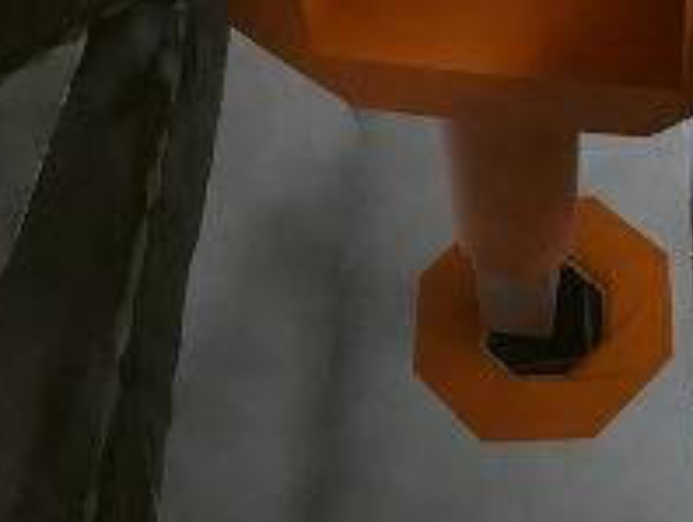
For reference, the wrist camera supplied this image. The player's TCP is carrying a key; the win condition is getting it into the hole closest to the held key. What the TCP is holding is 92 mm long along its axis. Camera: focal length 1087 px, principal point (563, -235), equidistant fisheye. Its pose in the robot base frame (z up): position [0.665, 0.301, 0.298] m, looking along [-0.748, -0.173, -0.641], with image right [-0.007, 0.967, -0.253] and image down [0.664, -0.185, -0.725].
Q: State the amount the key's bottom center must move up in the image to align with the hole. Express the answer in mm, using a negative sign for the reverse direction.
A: 0.3
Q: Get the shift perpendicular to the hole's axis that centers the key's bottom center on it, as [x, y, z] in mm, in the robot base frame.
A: [-0.4, 1.6, 0.0]
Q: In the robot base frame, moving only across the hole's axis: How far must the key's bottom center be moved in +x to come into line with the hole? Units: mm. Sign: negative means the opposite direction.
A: -0.4
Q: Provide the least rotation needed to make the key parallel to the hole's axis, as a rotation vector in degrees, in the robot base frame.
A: [15, 5, 0]
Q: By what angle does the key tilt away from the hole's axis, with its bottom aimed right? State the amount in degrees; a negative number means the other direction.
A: -15.1
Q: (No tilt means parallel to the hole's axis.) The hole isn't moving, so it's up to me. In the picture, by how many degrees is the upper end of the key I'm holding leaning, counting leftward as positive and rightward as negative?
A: -15.1°
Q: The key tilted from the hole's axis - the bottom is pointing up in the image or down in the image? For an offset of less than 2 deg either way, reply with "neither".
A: down
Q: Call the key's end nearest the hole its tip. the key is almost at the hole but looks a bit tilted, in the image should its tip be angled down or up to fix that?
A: its tip should be angled up.
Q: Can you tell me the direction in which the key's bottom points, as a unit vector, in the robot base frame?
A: [0.08, -0.26, -0.96]
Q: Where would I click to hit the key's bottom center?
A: (521, 313)
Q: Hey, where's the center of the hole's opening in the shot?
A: (540, 316)
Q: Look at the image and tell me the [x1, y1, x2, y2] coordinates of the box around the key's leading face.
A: [489, 285, 553, 341]
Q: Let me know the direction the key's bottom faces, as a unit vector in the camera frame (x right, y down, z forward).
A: [-0.01, 0.80, 0.60]
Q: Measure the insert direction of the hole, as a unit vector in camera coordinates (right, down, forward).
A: [0.25, 0.72, 0.64]
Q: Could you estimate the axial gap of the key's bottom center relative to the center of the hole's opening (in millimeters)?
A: 2.4 mm
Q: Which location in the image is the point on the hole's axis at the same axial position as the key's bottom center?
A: (534, 310)
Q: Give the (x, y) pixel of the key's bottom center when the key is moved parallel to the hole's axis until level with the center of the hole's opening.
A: (527, 320)
